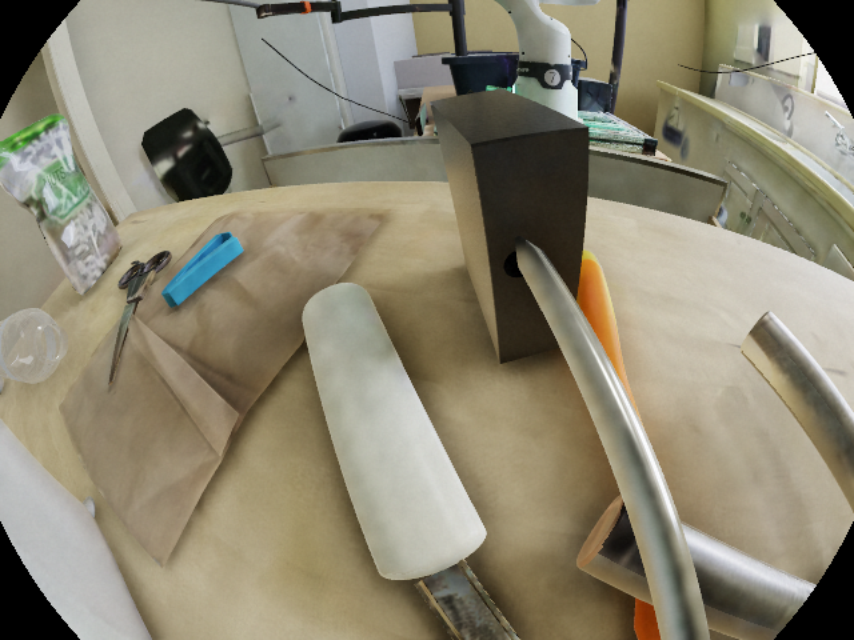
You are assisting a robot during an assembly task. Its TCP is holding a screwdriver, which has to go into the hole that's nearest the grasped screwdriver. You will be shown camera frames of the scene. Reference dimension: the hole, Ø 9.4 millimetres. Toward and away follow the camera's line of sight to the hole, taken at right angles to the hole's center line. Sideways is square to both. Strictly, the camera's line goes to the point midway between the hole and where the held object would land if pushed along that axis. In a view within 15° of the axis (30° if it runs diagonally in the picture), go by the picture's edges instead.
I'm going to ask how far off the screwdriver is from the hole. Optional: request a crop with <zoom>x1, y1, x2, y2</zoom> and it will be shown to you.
<zoom>450, 150, 660, 360</zoom>
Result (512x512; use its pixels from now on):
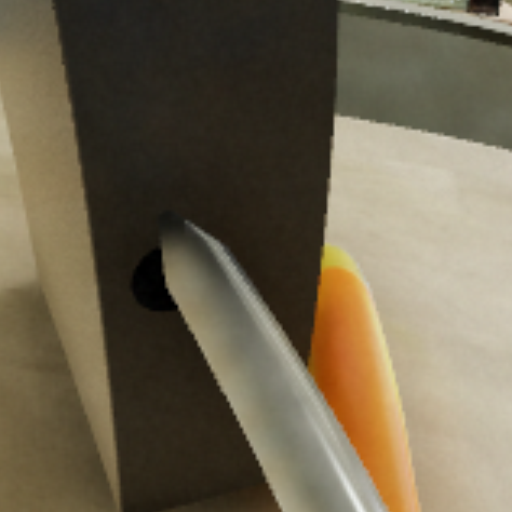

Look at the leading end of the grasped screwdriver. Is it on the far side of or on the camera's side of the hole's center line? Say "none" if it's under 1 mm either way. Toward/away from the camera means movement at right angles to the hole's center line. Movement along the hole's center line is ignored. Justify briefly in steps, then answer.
Leading end at [167, 219], hole at [173, 277]
Gap along the axis ≈ 2.5 mm
Pushed straight in, it lands at [158, 205]
Its miss has a component of 69.8 px towards the camera
Scale that way ≈ 7.56 px/mm
Offset = 69.8 / 7.56 = 9.2 mm
So: camera's side

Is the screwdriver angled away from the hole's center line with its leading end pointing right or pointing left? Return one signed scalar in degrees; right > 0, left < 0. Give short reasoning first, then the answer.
Leading end at [167, 219]
30 mm back along its center line: [312, 465]
If it were straight, that would be at [306, 465]
The difference has a component of 6.0 px right
At about 14.26 px/mm, that's 6.0 / 14.26 = 0.4 mm
Its back end leans asin(0.4 / 30) = 1° that way, so its leading end points left
So: -1
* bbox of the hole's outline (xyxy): [131, 240, 215, 311]
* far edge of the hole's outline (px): [190, 304]
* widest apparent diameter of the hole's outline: 89 px
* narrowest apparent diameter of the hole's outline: 65 px
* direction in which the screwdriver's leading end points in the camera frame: [-0.15, -0.72, 0.67]
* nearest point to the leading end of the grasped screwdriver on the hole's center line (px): [182, 291]
